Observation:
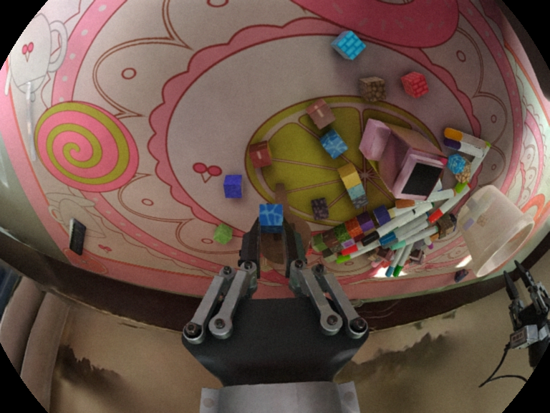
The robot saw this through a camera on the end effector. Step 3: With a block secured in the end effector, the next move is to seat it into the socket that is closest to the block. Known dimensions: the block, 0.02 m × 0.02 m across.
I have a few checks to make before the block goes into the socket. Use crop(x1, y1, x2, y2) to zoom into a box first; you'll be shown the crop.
crop(230, 190, 330, 290)
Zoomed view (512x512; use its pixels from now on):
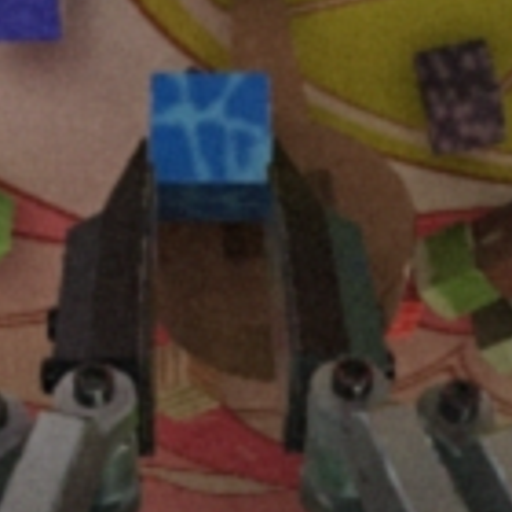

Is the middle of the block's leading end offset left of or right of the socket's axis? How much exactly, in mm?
13 mm left

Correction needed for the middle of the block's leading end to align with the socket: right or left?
right

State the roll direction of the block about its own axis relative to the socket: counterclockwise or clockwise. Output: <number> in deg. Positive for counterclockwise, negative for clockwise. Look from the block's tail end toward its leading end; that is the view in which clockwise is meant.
-1

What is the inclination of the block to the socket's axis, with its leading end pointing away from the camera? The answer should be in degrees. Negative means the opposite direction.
21

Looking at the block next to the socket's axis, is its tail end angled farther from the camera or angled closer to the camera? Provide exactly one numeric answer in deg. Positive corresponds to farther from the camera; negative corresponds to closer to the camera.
-21

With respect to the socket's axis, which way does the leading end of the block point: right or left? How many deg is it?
2° left

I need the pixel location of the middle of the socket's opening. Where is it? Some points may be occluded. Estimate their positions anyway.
(279, 213)

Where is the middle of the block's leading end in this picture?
(208, 170)

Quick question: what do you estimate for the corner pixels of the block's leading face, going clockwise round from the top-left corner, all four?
(153, 118), (262, 119), (264, 222), (152, 222)

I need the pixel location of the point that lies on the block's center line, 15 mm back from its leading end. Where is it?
(209, 137)

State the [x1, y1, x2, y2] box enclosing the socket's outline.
[219, 169, 342, 260]

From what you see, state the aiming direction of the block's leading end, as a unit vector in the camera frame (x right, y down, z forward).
[-0.04, 0.43, 0.90]

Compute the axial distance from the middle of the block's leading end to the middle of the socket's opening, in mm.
10

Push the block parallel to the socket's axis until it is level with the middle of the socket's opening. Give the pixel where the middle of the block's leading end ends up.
(207, 205)

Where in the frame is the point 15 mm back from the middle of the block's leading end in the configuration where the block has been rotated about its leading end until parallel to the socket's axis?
(209, 110)

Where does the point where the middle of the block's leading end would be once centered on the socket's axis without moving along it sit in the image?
(282, 178)
